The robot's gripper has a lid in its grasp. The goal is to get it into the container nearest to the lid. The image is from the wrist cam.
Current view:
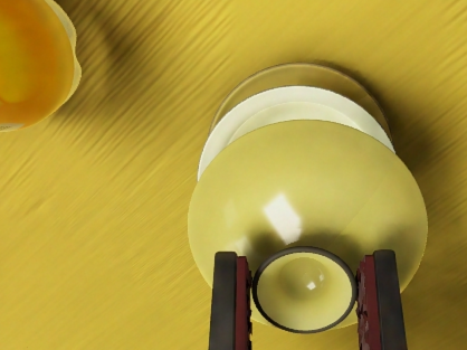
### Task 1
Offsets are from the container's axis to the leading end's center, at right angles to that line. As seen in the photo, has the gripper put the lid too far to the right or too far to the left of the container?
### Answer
It has put it too far to the right.

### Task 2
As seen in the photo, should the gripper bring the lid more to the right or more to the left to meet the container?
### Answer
It should bring it more to the left.

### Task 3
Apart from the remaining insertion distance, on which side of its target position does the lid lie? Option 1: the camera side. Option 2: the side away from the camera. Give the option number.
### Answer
1

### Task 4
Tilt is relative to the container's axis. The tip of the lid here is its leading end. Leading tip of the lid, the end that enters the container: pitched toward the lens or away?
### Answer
Toward the lens
